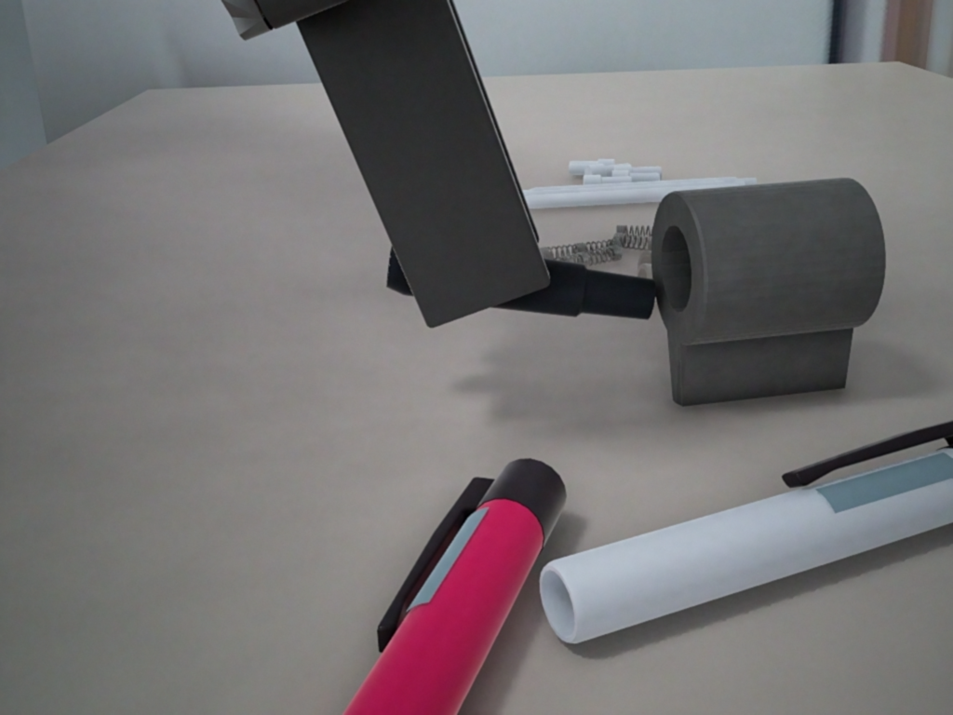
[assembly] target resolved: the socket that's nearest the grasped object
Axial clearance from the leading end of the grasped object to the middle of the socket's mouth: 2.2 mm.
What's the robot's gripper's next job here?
Swing the grasped object's back end 13° toward the bottom of the picture and 3° nearer to the camera, pivoting on its leading end. Shift the grasped object 5 mm toward the top of the picture and 10 mm nearer to the camera. Then slide it straight in.
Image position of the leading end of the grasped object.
[649, 299]
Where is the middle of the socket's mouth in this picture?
[675, 268]
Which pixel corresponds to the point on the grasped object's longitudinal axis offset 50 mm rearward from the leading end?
[391, 266]
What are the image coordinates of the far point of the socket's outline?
[661, 270]
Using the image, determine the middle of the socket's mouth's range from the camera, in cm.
20.9 cm
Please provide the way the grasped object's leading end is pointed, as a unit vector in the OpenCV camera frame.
[0.99, 0.12, 0.11]
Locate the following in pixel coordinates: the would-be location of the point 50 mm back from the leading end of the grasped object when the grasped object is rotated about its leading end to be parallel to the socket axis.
[391, 324]
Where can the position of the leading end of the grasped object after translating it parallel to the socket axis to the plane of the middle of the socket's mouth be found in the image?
[660, 298]
